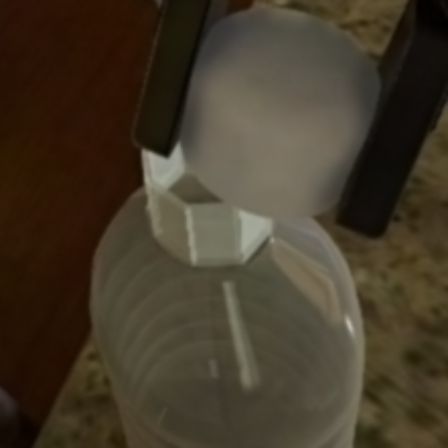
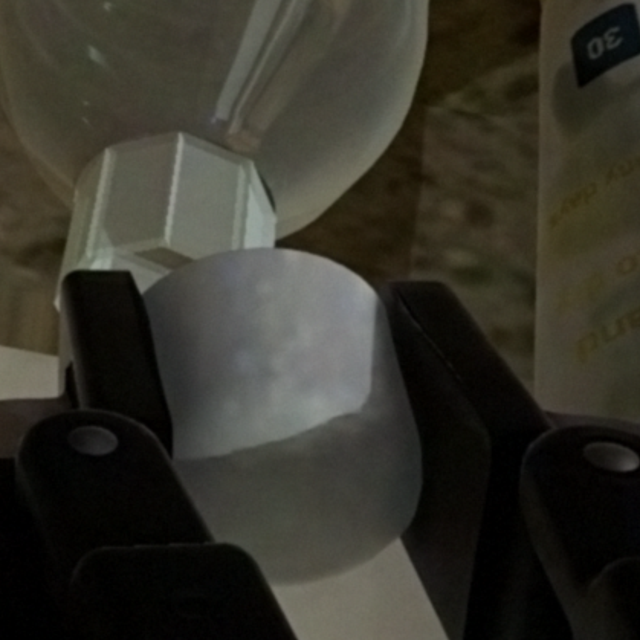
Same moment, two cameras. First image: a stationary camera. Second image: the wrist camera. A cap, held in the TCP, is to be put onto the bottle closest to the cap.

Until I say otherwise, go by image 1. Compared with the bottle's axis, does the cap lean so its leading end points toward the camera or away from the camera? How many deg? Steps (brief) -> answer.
Leading end at [263, 145]
20 mm back along its center line: [287, 69]
If it were straight, that would be at [261, 66]
The difference has a component of 2.0 px toward the camera
At about 4.8 px/mm, that's 2.0 / 4.8 = 0.4 mm
Its tail end leans asin(0.4 / 20) = 1° that way, so its leading end points away from the camera
Answer: Away, 1°

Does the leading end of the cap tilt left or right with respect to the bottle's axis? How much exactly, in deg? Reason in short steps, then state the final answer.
Leading end at [263, 145]
20 mm back along its center line: [287, 69]
If it were straight, that would be at [261, 66]
The difference has a component of 25.4 px right
At about 6.87 px/mm, that's 25.4 / 6.87 = 3.7 mm
Its tail end leans asin(3.7 / 20) = 11° that way, so its leading end points left
Answer: Left, 11°

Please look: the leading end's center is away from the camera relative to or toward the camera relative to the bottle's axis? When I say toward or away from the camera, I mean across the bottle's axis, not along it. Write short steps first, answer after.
Image 1: leading end at [263, 145], bottle at [203, 157]
Image 2: leading end at [251, 347], bottle at [159, 315]
Let g be the gap along the axis, d the offset away from image 1's camera, and s the offset to the right in image 1
s ≈ 10.3 mm
In image 1 it looks 1.9 mm out along the axis: 0.59 g + 0.81 d - 0.05 s = 1.9
In image 2 it looks 1.8 mm out along the axis: 0.71 g - 0.66 d - 0.23 s = 1.8
Solving: g = 5.2 mm, d = -0.8 mm
Answer: Toward
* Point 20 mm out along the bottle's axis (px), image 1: [195, 84]
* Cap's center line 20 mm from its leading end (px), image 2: [279, 494]
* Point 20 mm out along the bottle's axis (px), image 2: [139, 454]
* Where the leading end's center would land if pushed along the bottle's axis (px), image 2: [254, 312]
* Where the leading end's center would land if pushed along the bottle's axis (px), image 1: [263, 163]

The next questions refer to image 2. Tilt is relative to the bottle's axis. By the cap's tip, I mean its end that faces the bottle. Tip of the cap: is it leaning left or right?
Left.
